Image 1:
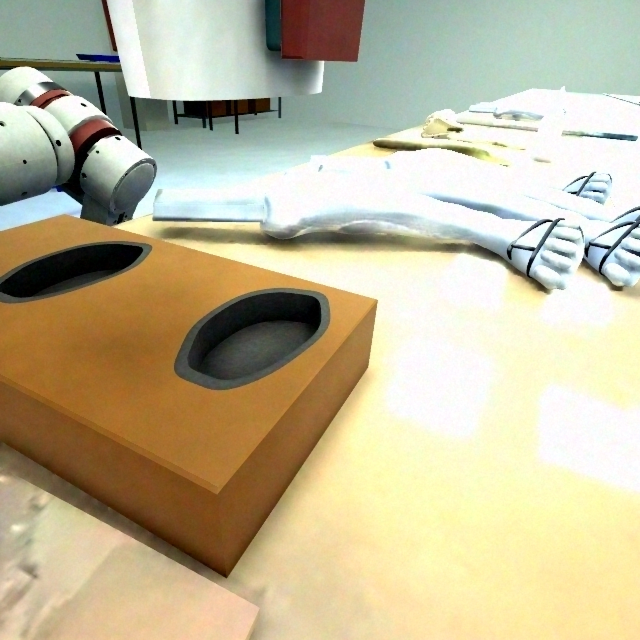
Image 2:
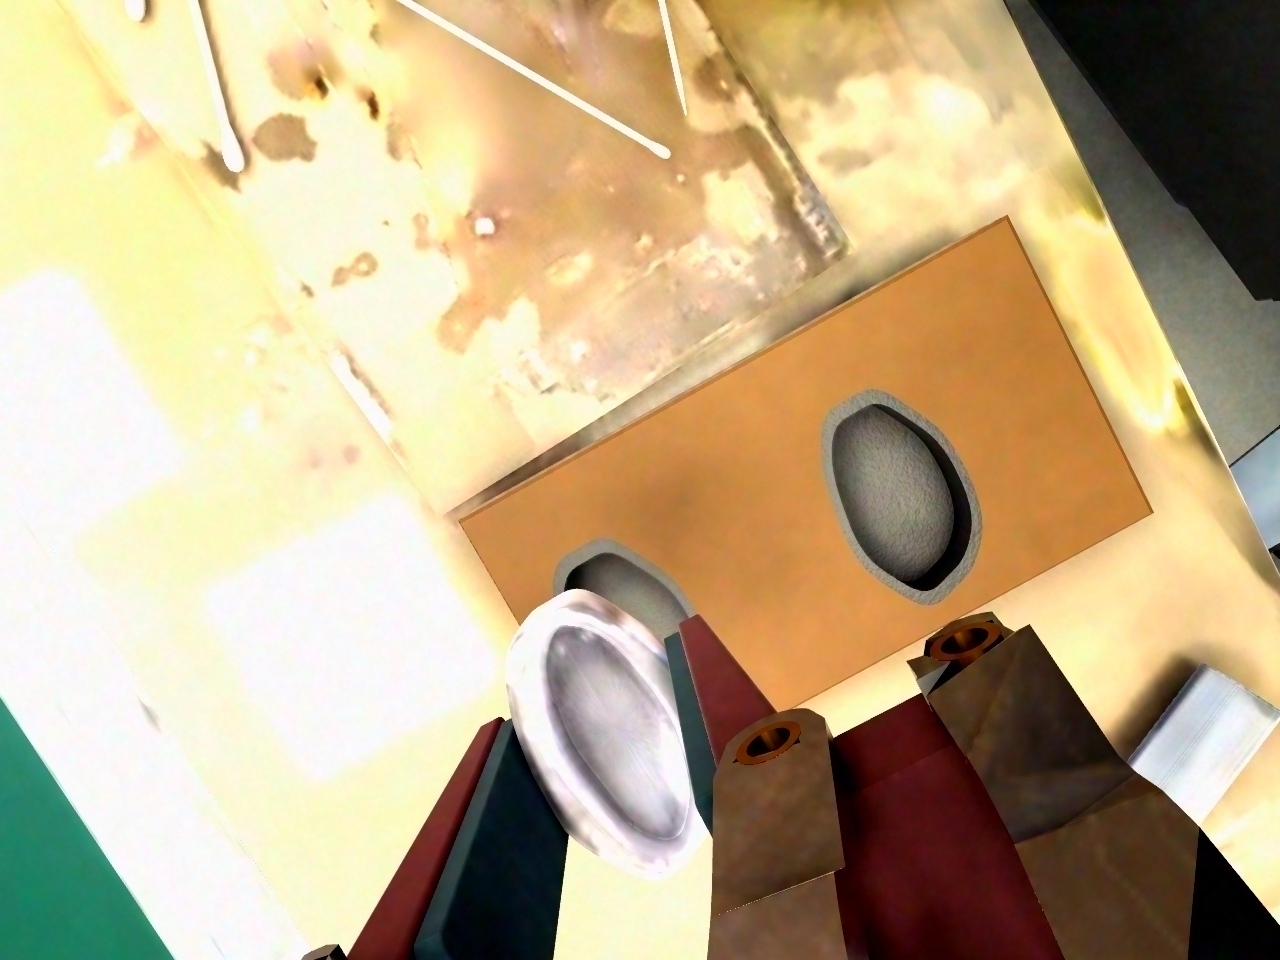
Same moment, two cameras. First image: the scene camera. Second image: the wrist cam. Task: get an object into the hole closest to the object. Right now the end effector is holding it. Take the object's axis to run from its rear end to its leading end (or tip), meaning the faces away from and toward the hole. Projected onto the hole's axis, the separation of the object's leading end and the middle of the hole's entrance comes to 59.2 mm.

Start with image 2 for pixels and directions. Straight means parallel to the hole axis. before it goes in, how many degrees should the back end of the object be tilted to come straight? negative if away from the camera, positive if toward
-2°
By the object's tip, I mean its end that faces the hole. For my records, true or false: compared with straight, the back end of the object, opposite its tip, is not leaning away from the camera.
True
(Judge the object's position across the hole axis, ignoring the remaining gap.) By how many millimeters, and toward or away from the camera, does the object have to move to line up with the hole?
5.6 mm away from the camera.
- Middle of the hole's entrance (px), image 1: (259, 327)
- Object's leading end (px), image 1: (238, 90)
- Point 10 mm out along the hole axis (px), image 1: (259, 296)
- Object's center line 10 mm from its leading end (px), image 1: (234, 29)
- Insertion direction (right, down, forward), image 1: [-0.06, 0.85, 0.52]
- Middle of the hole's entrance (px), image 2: (635, 643)
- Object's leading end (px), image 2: (617, 712)
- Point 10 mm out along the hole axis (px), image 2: (636, 656)
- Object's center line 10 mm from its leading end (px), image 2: (617, 733)
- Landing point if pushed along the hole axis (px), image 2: (619, 621)
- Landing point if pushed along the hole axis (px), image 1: (248, 339)
